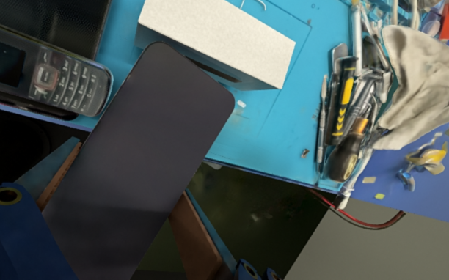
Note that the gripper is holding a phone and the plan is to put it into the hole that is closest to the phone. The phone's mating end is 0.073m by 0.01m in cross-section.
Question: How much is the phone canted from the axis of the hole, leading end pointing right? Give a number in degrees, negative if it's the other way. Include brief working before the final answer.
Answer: Leading end at (199, 69)
50 mm back along its center line: (159, 134)
If it were straight, that would be at (175, 142)
The difference has a component of 18.1 px left
At about 1.54 px/mm, that's 18.1 / 1.54 = 11.8 mm
Its tail end leans asin(11.8 / 50) = 14° that way, so its leading end points right
Answer: 14
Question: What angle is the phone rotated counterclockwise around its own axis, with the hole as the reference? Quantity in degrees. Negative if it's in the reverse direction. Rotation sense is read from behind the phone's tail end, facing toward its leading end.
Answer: -4
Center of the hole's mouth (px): (199, 65)
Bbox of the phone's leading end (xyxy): [160, 40, 233, 94]
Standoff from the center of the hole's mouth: 8.2 mm
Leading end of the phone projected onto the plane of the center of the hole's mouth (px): (203, 58)
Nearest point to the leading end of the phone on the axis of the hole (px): (196, 75)
